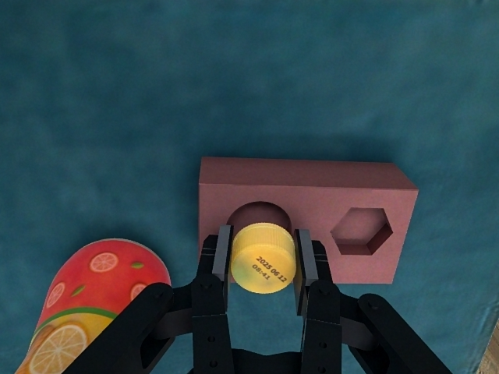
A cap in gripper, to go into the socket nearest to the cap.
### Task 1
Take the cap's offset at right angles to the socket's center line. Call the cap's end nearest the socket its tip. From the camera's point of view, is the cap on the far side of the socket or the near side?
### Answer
The far side

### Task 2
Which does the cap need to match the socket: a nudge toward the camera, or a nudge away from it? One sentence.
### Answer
It needs a nudge toward the camera.

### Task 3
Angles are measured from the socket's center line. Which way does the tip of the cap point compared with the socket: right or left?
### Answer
Right

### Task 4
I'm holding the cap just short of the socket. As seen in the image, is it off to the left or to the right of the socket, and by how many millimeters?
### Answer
To the right, 1.0 mm

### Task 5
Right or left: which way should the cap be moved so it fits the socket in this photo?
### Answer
left
